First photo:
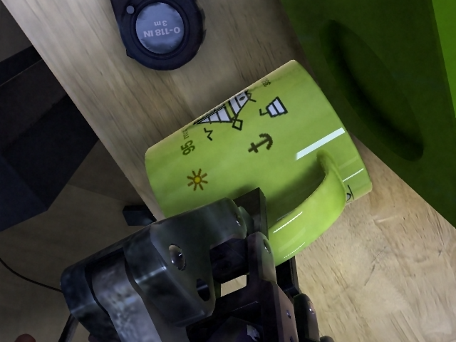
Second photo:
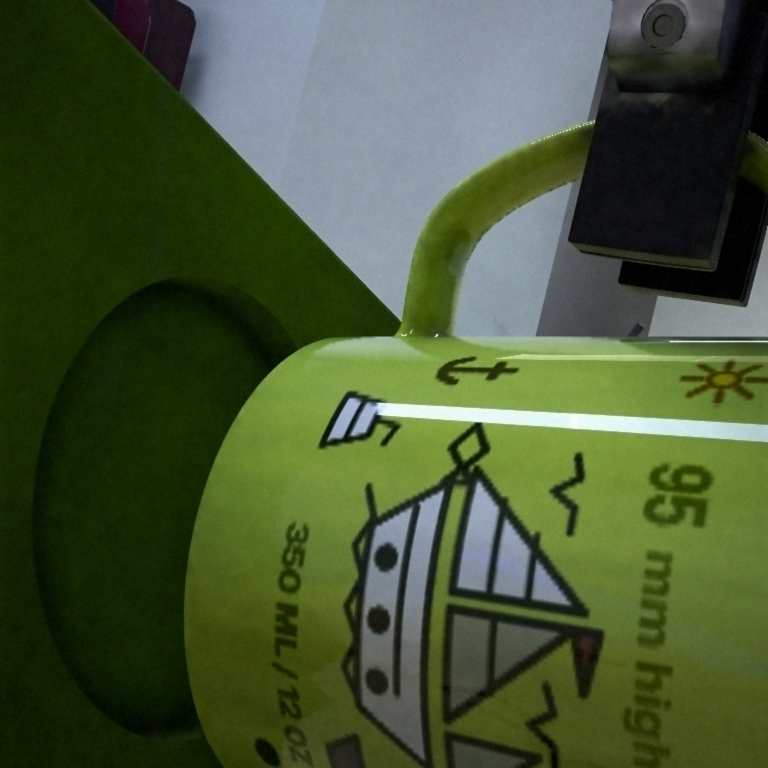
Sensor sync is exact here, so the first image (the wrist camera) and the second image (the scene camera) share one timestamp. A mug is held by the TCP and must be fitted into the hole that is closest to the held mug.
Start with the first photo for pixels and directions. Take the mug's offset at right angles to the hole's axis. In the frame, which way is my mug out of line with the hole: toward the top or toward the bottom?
bottom
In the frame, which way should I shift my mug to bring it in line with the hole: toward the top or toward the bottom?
top
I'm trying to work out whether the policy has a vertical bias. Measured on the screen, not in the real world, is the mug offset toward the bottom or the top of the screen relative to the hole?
Bottom
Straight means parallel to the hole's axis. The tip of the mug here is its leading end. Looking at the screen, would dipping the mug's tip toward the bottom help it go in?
No
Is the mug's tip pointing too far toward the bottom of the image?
Yes
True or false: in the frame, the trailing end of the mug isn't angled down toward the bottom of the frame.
True
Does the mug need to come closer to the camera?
Yes.
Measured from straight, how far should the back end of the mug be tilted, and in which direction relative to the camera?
4°, toward the camera
